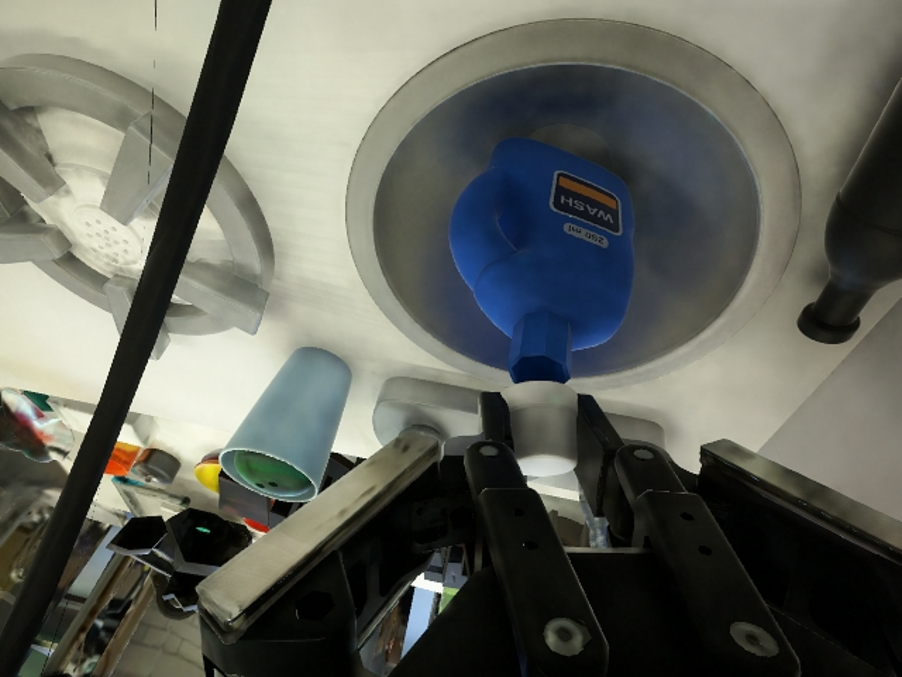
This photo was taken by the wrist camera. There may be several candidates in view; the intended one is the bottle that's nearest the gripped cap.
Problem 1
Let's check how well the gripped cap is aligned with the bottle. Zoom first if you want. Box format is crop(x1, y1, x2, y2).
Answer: crop(450, 310, 650, 510)
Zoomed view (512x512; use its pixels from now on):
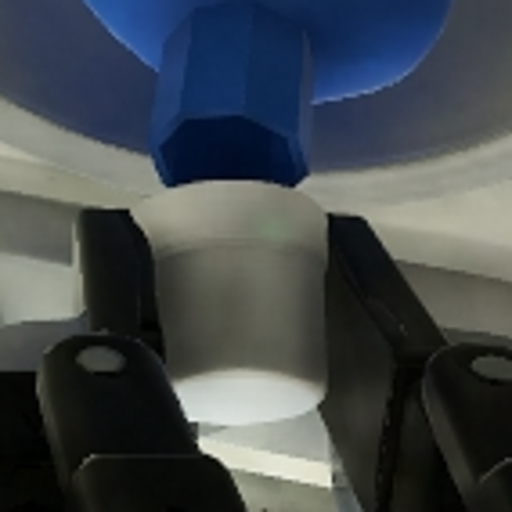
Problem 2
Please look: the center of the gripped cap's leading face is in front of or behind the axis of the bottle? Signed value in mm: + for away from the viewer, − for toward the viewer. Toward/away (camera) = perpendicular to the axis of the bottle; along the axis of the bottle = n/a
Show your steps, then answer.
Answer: Leading end at (224, 222), bottle at (226, 160)
Gap along the axis ≈ 3.9 mm
Pushed straight on, it lands at (226, 198)
Its miss has a component of 38.0 px away from the viewer
Scale that way ≈ 5.05 px/mm
Offset = 38.0 / 5.05 = 7.5 mm
Answer: 7.5
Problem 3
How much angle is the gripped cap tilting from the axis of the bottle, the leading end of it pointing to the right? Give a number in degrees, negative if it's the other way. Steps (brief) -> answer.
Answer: Leading end at (224, 222)
20 mm back along its center line: (233, 376)
If it were straight, that would be at (210, 357)
The difference has a component of 25.9 px to the right
At about 8.63 px/mm, that's 25.9 / 8.63 = 3.0 mm
Its rear end leans asin(3.0 / 20) = 9° that way, so its leading end points to the left
Answer: -9
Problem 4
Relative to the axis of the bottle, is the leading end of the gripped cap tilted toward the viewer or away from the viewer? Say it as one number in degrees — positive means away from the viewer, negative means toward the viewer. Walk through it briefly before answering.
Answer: If it were straight, the gripped cap would be seen about 52° from end-on
It's seen about 66° from end-on
Its rear end leans 66 - 52 = 14° away from the viewer, so its leading end points toward the viewer
Answer: -14
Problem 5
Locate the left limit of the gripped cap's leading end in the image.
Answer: (123, 224)
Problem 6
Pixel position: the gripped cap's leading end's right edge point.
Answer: (326, 221)
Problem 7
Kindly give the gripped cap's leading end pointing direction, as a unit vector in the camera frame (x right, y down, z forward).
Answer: [0.03, -0.86, 0.51]
